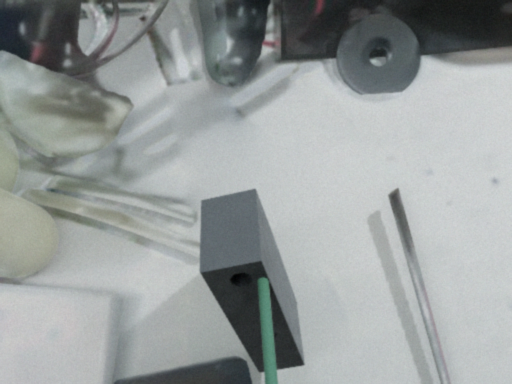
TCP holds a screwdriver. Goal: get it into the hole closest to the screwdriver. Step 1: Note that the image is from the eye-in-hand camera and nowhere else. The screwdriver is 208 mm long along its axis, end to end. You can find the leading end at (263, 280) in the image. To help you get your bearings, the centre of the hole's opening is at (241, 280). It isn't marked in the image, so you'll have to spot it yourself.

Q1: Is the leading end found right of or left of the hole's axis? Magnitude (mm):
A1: Right, 8.9 mm
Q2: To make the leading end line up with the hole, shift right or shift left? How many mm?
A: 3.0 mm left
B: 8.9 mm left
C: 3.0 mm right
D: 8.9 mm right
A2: B
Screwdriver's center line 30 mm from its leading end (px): (268, 349)
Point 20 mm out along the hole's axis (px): (243, 323)
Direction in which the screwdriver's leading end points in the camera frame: [-0.06, -0.73, 0.68]
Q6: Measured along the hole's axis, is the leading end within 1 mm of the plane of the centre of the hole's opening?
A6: Yes
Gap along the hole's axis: 0.6 mm
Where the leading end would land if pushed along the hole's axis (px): (263, 279)
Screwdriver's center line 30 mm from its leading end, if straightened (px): (268, 348)
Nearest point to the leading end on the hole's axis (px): (241, 281)
